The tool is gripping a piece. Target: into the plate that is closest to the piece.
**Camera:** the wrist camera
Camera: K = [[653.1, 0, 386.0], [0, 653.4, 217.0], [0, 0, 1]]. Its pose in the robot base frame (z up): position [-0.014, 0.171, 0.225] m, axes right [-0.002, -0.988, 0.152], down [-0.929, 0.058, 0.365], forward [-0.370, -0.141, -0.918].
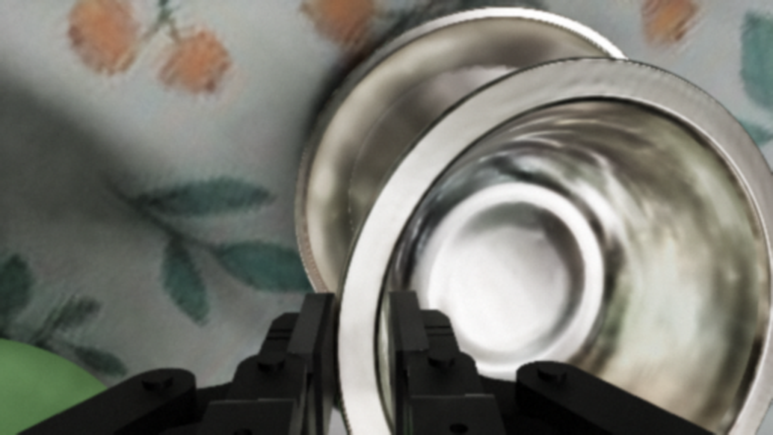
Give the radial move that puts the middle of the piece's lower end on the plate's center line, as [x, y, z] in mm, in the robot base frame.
[13.8, -3.0, 0.0]
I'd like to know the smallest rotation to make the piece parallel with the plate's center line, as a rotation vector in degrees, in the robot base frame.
[-9, -14, 0]
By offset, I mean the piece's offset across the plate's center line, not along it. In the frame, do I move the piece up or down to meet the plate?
up
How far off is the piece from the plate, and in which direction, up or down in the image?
13.8 mm down
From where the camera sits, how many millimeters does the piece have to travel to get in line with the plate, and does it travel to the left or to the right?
3.0 mm, to the right
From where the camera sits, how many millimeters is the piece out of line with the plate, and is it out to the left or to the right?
3.0 mm, to the left
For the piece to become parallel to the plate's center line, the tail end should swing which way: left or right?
Left
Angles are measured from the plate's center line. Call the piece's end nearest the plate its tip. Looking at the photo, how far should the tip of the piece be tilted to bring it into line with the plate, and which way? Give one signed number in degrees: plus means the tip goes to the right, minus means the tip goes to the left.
8°
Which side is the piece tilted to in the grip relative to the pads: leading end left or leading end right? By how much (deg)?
Left, 16°
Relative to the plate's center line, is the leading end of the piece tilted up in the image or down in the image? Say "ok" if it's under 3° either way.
Down
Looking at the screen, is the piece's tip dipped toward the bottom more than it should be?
Yes
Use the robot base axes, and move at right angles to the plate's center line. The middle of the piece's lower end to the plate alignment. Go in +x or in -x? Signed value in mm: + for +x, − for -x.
13.8
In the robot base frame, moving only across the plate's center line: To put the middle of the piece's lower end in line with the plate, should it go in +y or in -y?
-y
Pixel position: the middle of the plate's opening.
[489, 209]
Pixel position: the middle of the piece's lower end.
[508, 286]
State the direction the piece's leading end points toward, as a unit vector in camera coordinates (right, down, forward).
[-0.29, -0.12, 0.95]
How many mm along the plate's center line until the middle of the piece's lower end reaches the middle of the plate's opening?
32.7 mm
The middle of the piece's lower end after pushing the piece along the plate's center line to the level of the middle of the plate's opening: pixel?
[479, 245]
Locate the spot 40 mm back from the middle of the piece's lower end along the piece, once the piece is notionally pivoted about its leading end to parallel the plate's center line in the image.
[557, 356]
